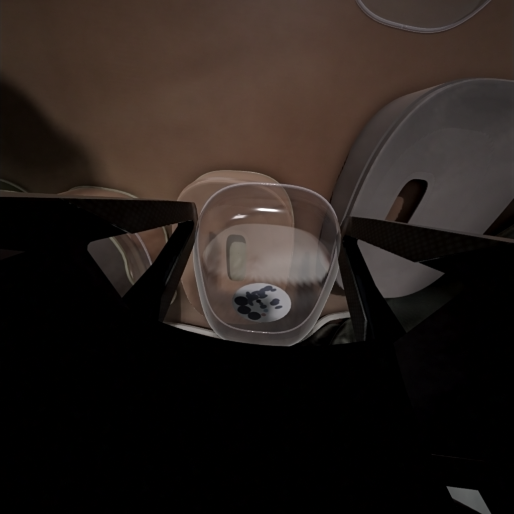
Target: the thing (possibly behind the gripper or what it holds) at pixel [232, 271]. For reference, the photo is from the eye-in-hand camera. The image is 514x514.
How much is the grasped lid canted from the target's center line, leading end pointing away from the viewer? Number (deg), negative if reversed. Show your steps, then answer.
If it were straight, the grasped lid would be seen about 39° from end-on
It's seen about 43° from end-on
Its tail end leans 43 - 39 = 4° away from the viewer, so its leading end points toward the viewer
Answer: -4
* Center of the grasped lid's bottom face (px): (262, 280)
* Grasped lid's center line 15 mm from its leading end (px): (261, 296)
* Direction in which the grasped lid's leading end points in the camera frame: [0.07, -0.57, 0.82]
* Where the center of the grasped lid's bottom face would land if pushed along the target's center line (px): (262, 273)
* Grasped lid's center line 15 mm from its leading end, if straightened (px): (261, 295)
